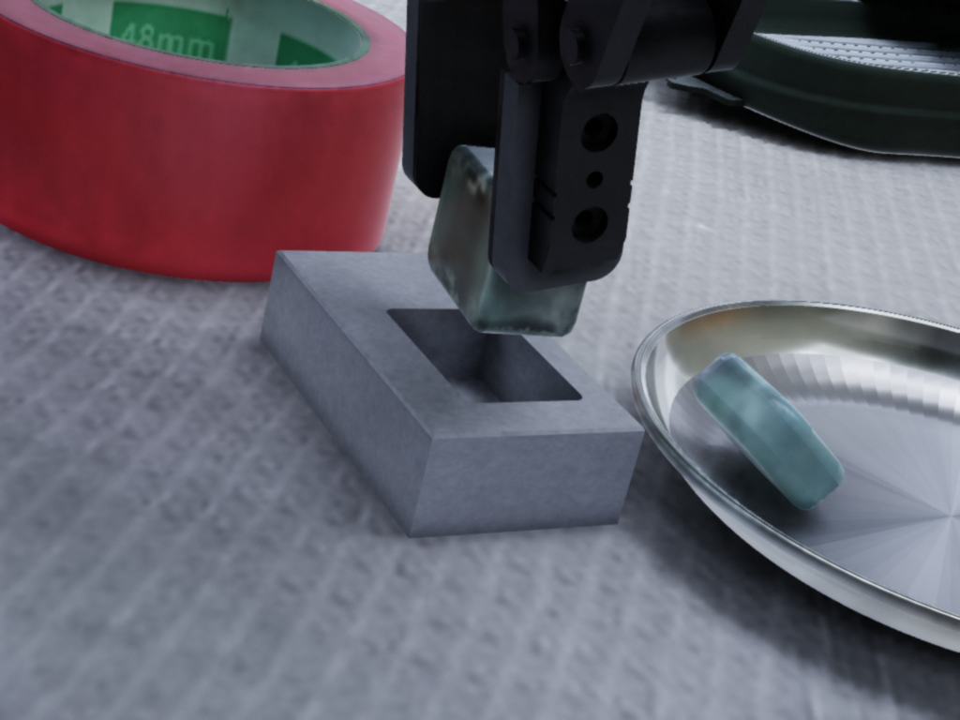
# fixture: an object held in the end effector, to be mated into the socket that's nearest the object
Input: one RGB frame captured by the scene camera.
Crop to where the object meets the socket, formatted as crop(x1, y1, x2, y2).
crop(320, 210, 690, 580)
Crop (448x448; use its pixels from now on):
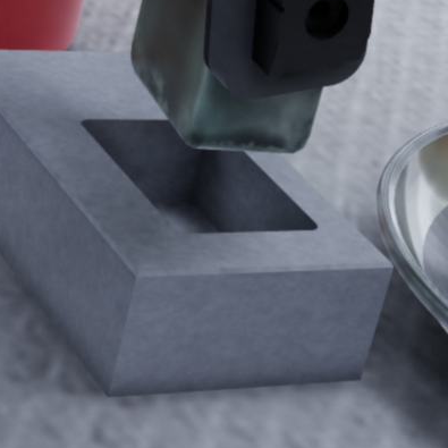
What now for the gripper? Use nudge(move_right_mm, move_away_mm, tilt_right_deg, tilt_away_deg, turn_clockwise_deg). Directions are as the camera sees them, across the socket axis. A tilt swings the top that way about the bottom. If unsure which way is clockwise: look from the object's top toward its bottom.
nudge(-0.1, 0.4, 0, 0, -7)
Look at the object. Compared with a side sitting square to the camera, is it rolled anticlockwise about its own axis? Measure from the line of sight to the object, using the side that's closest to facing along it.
Yes
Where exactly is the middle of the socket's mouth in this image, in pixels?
(196, 173)
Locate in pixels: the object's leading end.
(212, 112)
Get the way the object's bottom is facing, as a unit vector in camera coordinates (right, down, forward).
[-0.22, 0.88, 0.42]
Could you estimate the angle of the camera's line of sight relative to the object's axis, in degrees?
67.2°
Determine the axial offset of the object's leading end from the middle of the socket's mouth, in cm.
1.0 cm
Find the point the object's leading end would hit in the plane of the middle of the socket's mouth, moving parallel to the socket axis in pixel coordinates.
(197, 174)
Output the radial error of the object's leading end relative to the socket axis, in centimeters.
0.0 cm
